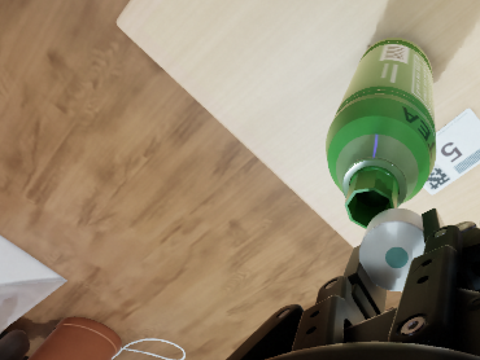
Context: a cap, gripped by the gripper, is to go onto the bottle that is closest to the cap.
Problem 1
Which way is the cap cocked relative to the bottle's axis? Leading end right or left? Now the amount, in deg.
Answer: 2 degrees right
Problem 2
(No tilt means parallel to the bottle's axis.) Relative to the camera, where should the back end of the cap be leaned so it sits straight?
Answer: Away from the camera
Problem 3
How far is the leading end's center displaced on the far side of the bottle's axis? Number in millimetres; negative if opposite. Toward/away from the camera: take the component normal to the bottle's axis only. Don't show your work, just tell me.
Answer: 1.6
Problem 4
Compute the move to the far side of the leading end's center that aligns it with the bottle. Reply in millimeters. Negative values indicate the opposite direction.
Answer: -1.6
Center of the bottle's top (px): (370, 209)
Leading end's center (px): (398, 240)
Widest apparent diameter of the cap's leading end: 68 px
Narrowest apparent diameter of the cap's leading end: 64 px
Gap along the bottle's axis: 18.0 mm
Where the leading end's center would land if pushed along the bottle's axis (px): (400, 216)
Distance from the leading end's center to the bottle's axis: 14.7 mm
